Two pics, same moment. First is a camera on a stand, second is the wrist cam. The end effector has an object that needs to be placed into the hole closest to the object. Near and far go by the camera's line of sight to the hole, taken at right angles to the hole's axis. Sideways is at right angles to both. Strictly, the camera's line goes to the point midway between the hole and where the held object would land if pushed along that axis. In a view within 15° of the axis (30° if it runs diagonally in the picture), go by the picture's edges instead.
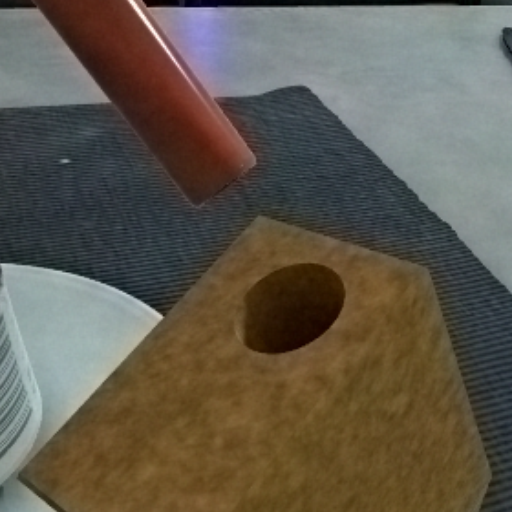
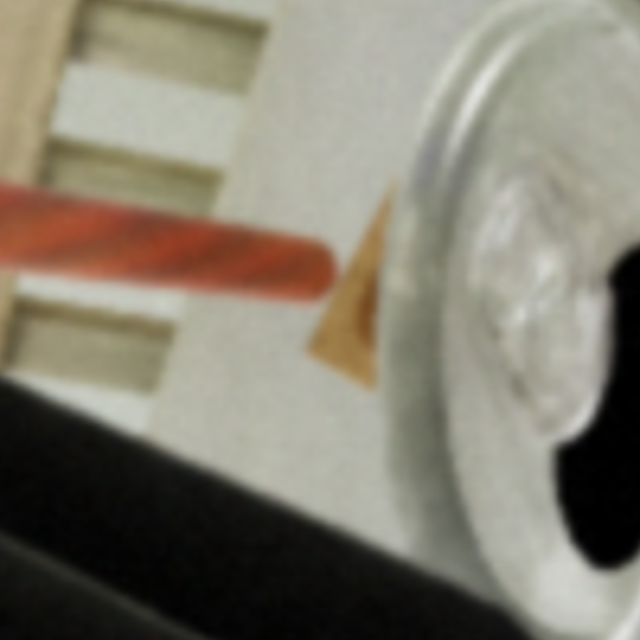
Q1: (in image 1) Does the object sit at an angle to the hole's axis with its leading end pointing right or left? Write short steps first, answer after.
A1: Leading end at (226, 185)
10 mm back along its center line: (161, 99)
If it were straight, that would be at (178, 99)
The difference has a component of 14.5 px left
At about 10.51 px/mm, that's 14.5 / 10.51 = 1.4 mm
Its rear end leans asin(1.4 / 10) = 8° that way, so its leading end points right
Final answer: right
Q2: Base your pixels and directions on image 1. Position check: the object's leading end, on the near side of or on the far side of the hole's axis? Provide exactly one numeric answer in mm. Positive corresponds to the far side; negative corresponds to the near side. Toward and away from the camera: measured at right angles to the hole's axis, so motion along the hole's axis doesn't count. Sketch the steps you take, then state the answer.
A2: Image 1: leading end at (226, 185), hole at (288, 306)
Image 2: leading end at (308, 271), hole at (394, 300)
Let g be the gap along the axis, d the offset away from image 1's camera, and s the offset to the right in image 1
s ≈ 0.6 mm
In image 1 it looks 13.8 mm out along the axis: 0.75 g + 0.66 d = 13.8
In image 2 it looks 10.9 mm out along the axis: 0.79 g - 0.55 d + 0.28 s = 10.9
Solving: g = 15.7 mm, d = 3.1 mm
Final answer: 3.1
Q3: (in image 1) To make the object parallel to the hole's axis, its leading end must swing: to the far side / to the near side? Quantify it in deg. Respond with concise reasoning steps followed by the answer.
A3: If it were straight, the object would be seen about 59° from end-on
It's seen about 92° from end-on
Its rear end leans 92 - 59 = 33° to the far side, so its leading end points to the near side
Final answer: far side, 33°
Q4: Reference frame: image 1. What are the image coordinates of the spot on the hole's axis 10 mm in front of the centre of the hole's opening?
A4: (253, 245)
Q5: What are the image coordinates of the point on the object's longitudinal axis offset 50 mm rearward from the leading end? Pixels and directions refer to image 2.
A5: (122, 243)
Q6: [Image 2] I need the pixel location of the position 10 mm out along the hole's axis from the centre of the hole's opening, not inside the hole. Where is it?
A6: (338, 270)
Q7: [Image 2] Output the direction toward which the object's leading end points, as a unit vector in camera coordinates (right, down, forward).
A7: [0.40, 0.12, 0.91]
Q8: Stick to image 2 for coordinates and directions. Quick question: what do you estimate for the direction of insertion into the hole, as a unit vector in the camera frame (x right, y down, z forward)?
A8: [0.73, 0.42, 0.54]
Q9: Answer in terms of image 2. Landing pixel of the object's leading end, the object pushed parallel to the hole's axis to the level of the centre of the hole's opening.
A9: (397, 319)
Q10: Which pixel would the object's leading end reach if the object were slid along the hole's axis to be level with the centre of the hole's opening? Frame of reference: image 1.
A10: (285, 289)
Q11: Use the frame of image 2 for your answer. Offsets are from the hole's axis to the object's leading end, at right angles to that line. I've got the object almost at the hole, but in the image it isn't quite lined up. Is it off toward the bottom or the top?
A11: bottom
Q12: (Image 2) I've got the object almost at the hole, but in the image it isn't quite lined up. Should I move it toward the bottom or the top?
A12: top
